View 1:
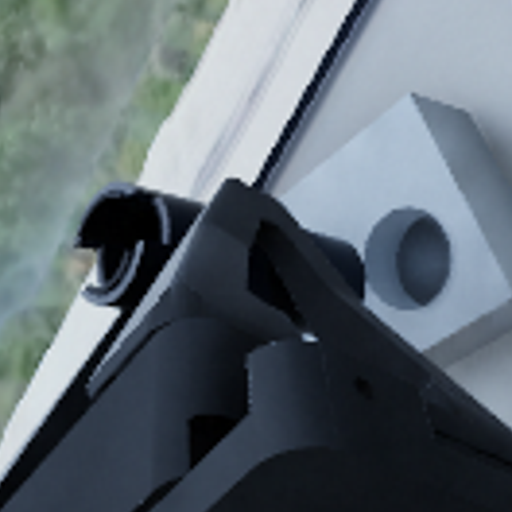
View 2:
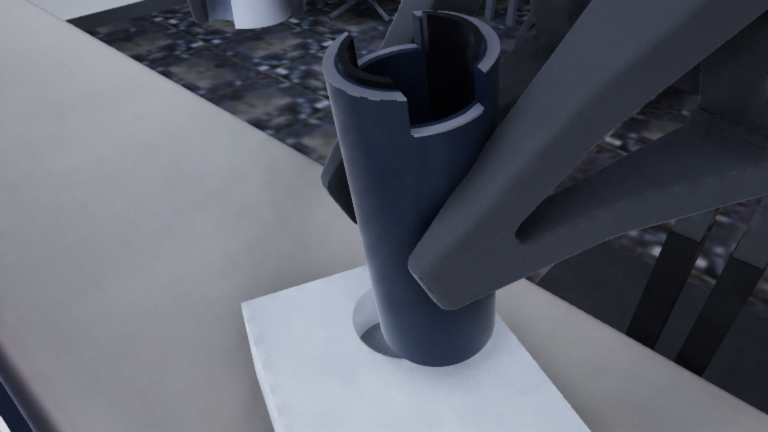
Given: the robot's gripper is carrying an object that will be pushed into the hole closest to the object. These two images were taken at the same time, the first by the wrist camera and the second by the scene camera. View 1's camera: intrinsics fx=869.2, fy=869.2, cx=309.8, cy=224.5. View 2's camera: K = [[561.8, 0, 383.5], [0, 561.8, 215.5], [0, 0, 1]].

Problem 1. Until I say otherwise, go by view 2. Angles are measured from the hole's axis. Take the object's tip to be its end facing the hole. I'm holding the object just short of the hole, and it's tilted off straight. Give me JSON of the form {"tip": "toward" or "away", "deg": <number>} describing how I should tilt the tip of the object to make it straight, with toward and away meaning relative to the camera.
{"tip": "toward", "deg": 6}
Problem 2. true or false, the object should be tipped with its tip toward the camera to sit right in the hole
true
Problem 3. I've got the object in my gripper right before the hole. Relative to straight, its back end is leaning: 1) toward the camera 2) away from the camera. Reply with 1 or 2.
1
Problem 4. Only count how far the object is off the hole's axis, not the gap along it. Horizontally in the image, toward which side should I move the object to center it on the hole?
The left.
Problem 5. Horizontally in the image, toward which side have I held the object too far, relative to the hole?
The right.
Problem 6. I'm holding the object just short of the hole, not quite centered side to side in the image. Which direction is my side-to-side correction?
Leftward.
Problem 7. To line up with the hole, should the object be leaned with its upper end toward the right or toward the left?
Its upper end should be leaned toward the right.
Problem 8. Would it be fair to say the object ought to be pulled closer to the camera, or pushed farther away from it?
pushed
